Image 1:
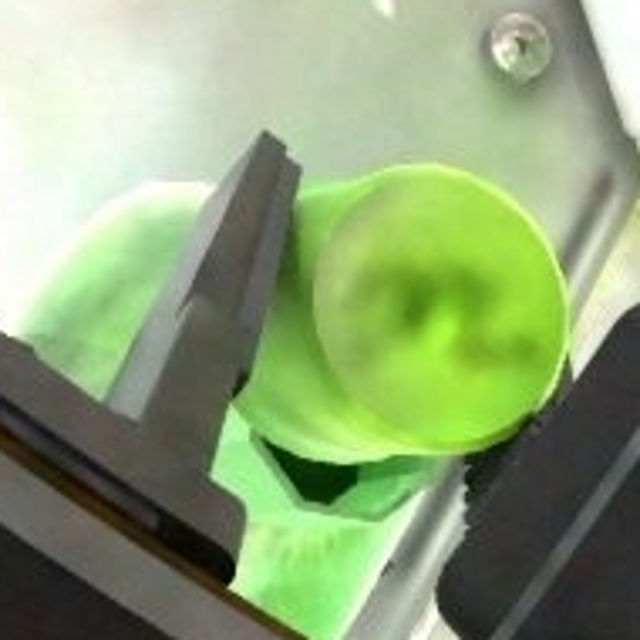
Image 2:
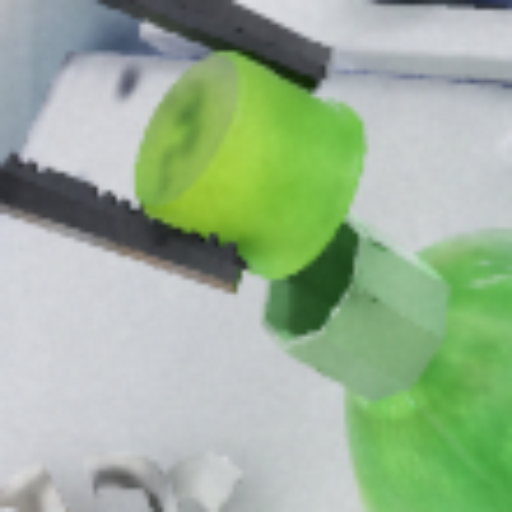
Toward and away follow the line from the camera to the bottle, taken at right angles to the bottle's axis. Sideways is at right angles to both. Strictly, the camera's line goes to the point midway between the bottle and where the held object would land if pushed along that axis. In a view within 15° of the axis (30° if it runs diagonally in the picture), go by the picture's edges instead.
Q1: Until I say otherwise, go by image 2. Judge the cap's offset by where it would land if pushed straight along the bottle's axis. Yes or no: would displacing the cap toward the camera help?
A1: No
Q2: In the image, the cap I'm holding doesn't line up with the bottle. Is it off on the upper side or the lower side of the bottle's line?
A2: upper
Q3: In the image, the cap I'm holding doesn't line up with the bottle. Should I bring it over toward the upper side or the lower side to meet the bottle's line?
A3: lower
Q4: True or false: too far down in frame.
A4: False
